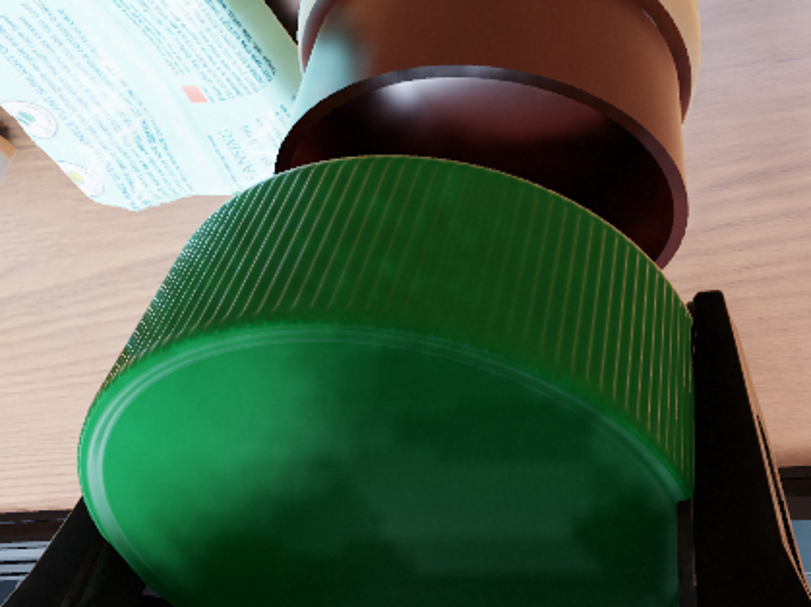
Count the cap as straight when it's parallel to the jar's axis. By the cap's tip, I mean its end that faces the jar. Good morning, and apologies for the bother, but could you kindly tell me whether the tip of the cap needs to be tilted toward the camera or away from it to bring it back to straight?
Toward
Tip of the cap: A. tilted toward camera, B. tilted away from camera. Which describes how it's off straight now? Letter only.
B
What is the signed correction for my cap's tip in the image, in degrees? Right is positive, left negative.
-5°
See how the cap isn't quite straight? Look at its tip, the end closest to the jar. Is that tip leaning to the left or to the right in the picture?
Right
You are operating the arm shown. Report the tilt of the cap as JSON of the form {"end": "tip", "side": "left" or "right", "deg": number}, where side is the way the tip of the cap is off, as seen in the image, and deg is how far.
{"end": "tip", "side": "right", "deg": 5}
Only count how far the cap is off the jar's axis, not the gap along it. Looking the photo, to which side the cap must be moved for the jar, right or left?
Right
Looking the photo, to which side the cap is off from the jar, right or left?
Left
